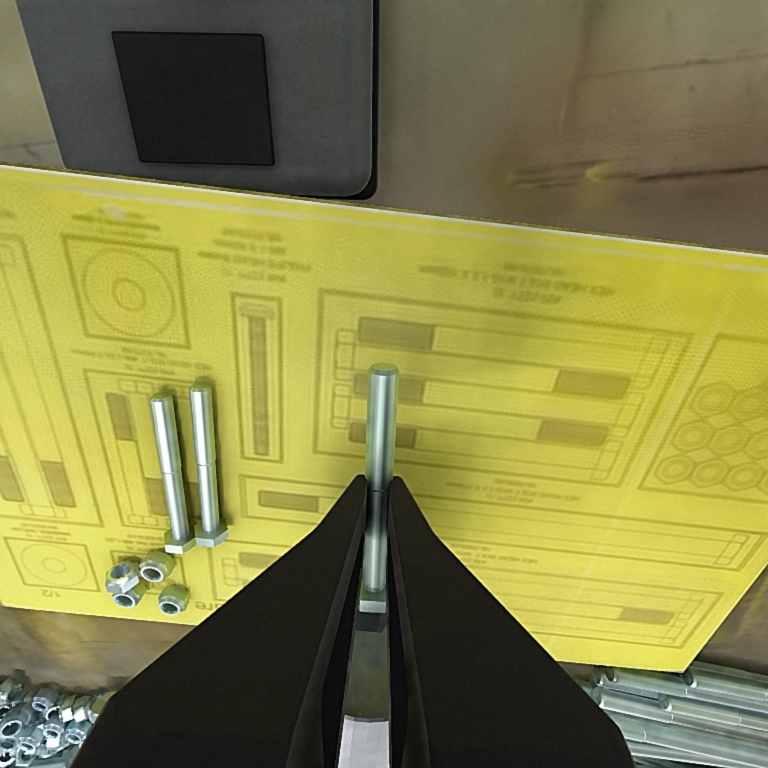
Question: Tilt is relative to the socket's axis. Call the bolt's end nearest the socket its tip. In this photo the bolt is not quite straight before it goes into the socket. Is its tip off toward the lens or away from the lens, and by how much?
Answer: Toward the lens, 5°

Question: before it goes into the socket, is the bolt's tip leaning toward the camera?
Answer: yes

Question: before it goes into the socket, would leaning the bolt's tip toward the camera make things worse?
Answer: yes

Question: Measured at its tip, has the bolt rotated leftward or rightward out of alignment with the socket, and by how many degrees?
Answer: Rightward, 3°

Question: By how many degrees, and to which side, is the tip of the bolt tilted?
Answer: 3° to the right

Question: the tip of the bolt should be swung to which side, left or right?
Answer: left
